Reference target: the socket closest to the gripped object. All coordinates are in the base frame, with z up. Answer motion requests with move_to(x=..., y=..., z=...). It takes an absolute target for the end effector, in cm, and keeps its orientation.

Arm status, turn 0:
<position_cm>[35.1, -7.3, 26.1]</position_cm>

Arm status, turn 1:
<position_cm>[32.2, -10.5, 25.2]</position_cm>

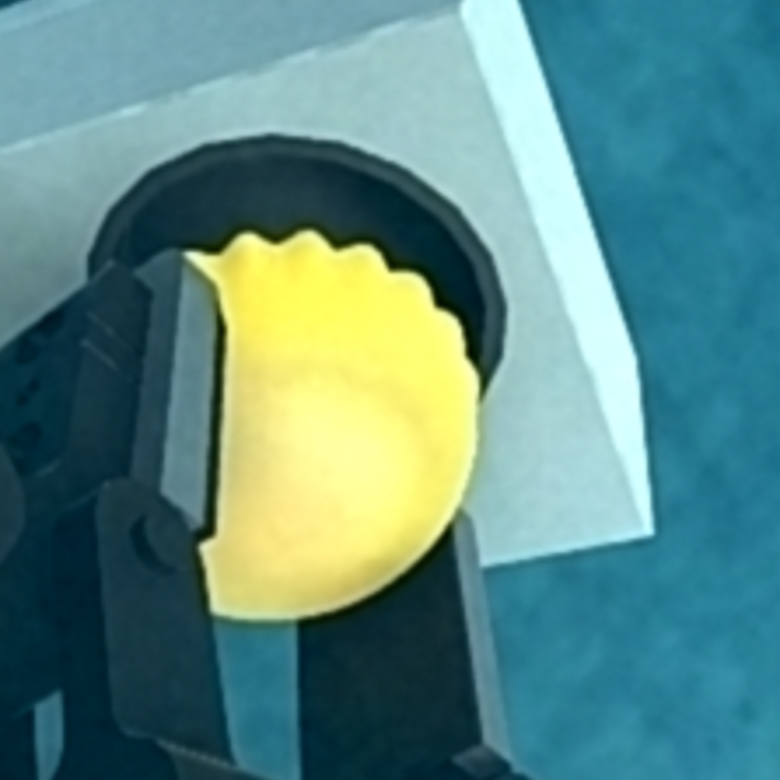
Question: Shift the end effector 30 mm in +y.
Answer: move_to(x=32.2, y=-7.5, z=25.2)
